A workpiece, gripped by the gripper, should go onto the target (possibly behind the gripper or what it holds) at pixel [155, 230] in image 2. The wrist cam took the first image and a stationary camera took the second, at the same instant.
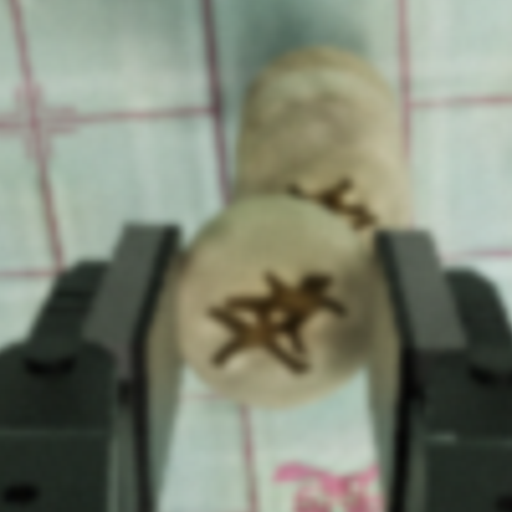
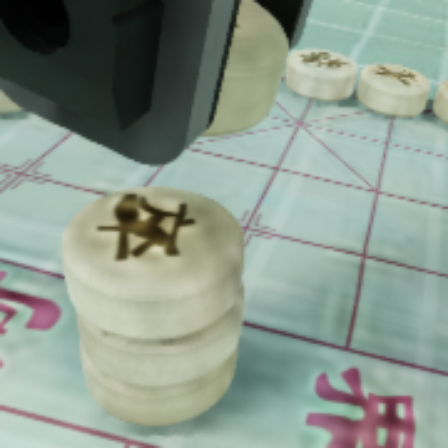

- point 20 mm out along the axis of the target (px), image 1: (322, 292)
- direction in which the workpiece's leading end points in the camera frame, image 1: [-0.01, -0.28, 0.96]
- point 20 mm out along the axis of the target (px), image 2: (149, 97)
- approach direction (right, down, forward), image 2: [-0.15, 0.77, 0.62]
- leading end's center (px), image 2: (175, 83)
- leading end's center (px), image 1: (276, 287)
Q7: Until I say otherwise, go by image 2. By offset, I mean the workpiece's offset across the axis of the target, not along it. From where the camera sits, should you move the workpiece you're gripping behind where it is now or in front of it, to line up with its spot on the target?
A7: In front
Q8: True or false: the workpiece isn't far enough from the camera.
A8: False
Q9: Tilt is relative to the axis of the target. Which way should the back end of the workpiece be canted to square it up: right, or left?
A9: It should be canted left.
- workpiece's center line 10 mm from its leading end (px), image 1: (275, 320)
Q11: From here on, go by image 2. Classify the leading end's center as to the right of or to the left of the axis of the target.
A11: right
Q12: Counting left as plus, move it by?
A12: 3.1 mm
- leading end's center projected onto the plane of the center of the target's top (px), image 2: (177, 210)
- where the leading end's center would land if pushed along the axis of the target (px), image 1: (280, 208)
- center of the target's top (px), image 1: (322, 211)
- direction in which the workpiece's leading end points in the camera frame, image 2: [-0.32, 0.70, 0.64]
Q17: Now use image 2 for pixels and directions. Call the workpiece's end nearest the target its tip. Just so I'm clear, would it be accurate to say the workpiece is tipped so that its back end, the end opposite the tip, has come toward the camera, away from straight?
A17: Yes
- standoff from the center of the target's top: 0.0197 m
